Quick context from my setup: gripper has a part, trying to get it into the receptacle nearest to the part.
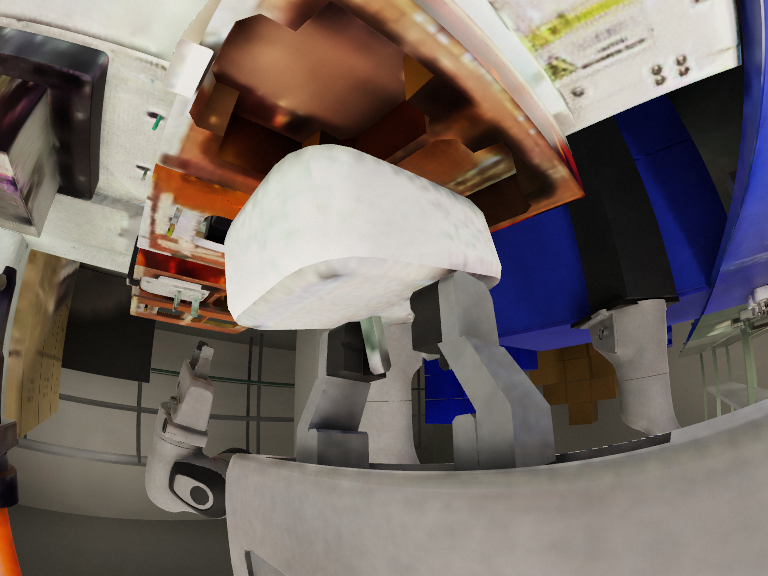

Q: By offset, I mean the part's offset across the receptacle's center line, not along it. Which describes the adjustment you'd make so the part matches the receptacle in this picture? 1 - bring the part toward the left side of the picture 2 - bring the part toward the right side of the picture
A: 1
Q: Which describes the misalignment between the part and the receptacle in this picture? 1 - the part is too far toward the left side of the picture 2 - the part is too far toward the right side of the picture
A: 2
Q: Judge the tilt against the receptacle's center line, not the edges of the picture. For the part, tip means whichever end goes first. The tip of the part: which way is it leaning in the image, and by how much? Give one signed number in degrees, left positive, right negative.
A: 11.8°
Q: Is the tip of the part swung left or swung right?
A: It's swung left.
